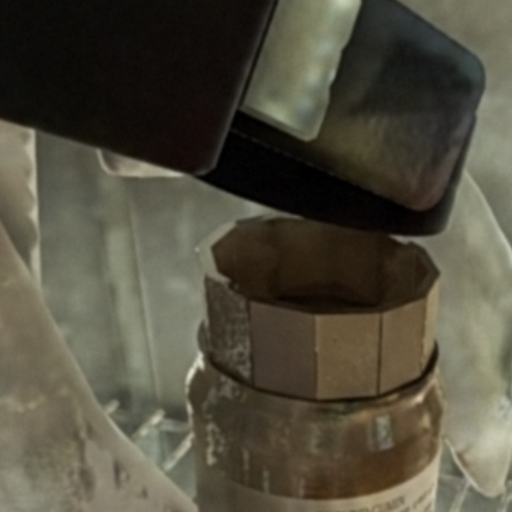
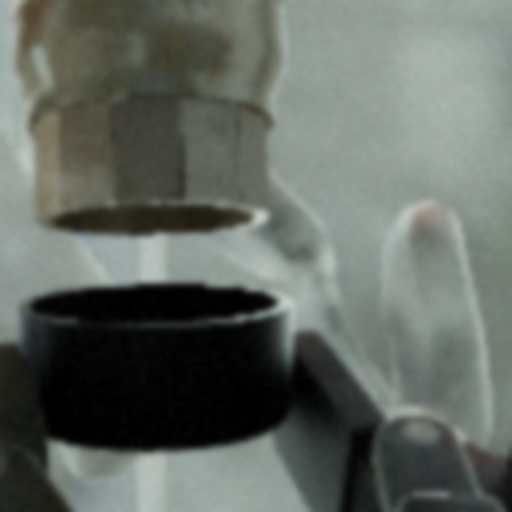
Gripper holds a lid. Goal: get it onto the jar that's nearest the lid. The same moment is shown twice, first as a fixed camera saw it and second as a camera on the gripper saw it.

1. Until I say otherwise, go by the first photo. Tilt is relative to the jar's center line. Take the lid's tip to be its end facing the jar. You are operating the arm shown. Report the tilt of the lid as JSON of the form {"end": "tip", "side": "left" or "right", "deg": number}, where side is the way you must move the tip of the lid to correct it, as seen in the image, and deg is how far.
{"end": "tip", "side": "right", "deg": 9.2}
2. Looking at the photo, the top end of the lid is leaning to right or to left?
right
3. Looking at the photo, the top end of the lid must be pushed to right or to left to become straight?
left
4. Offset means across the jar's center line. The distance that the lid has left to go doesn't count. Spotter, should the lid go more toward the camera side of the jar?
No
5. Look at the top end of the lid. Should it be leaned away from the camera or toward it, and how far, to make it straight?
Toward the camera, 8.4 degrees
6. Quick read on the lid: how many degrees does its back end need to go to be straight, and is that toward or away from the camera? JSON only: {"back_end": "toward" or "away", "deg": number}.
{"back_end": "toward", "deg": 8.4}
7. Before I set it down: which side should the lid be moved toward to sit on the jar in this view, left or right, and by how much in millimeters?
Right, 2 millimeters
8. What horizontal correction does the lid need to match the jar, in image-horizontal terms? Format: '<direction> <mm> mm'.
right 2 mm
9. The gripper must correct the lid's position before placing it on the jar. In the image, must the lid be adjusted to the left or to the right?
To the right
